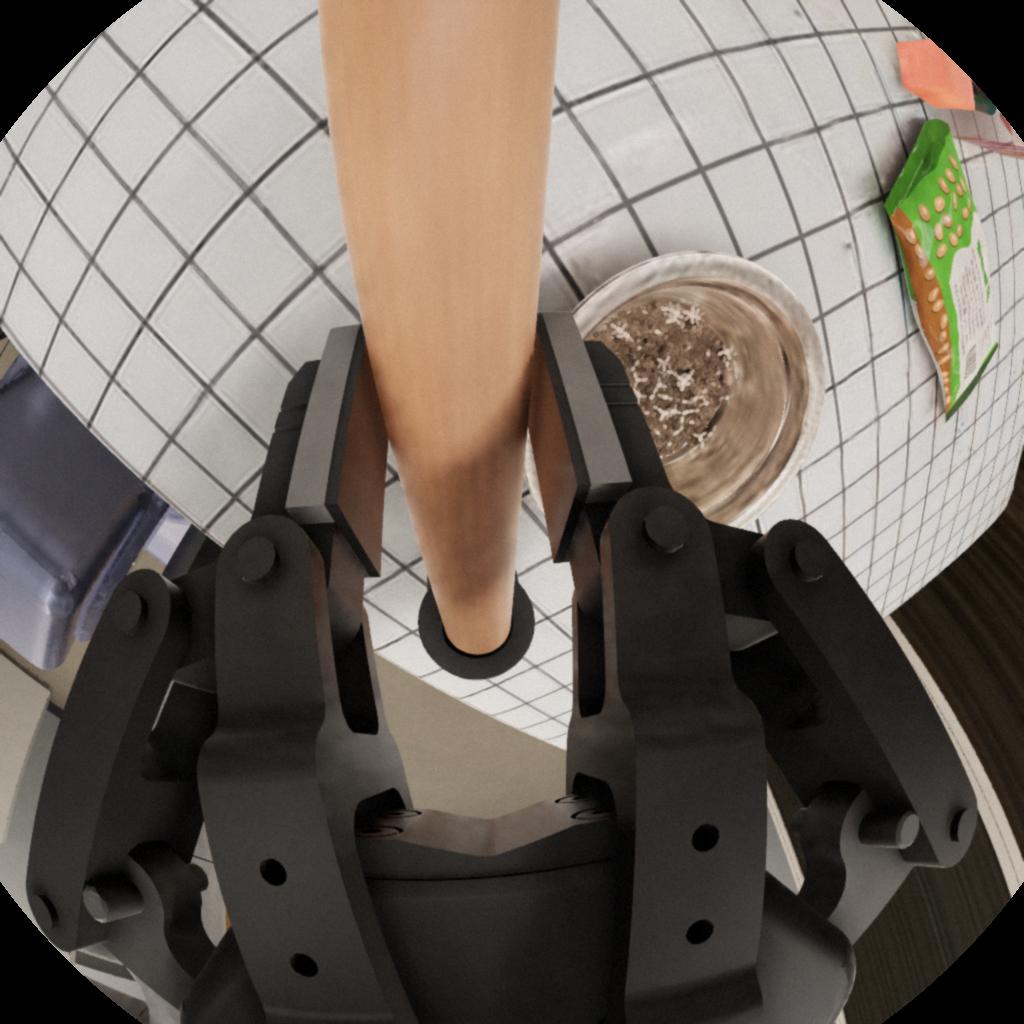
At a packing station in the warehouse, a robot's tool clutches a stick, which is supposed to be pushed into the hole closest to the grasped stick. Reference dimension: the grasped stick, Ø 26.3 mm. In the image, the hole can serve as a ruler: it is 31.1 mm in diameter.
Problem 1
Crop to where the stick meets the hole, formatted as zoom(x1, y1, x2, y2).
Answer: zoom(380, 510, 580, 710)
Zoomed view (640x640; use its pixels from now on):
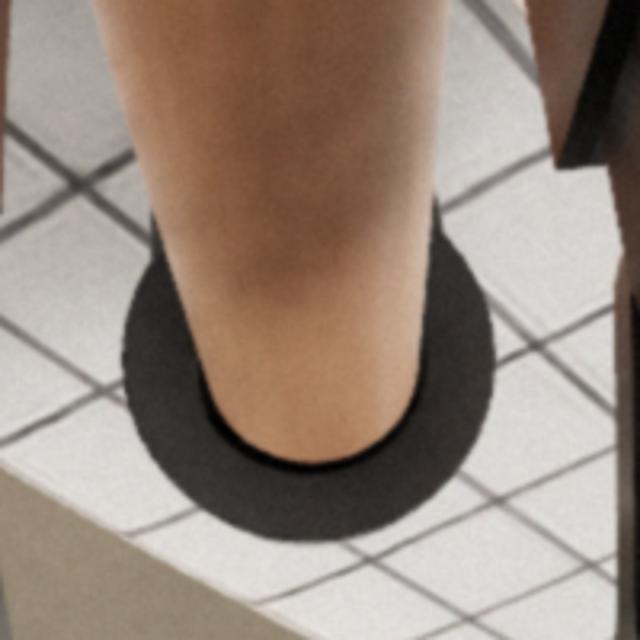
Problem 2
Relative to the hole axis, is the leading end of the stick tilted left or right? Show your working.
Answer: Leading end at (313, 366)
50 mm back along its center line: (293, 189)
If it were straight, that would be at (311, 287)
The difference has a component of 20.5 px left
At about 10.78 px/mm, that's 20.5 / 10.78 = 1.9 mm
Its tail end leans asin(1.9 / 50) = 2° that way, so its leading end points right
Answer: Right
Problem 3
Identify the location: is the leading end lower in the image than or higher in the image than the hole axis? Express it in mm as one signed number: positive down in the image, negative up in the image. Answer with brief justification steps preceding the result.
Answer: Leading end at (313, 366), hole at (308, 355)
Gap along the axis ≈ 3.9 mm
Pushed straight in, it lands at (313, 371)
Its miss has a component of 16.1 px down in the image
Scale that way ≈ 7.59 px/mm
Offset = 16.1 / 7.59 = 2.1 mm
Answer: 2.1
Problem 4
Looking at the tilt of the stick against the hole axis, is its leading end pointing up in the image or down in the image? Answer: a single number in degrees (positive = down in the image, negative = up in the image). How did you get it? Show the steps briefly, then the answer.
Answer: Leading end at (313, 366)
50 mm back along its center line: (293, 189)
If it were straight, that would be at (311, 287)
The difference has a component of 99.8 px up in the image
At about 10.44 px/mm, that's 99.8 / 10.44 = 9.6 mm
Its tail end leans asin(9.6 / 50) = 11° that way, so its leading end points down in the image
Answer: 11
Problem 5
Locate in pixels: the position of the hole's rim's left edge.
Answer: (188, 351)
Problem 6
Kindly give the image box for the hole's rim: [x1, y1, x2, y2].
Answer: [188, 239, 428, 473]
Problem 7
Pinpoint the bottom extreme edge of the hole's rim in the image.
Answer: (306, 474)
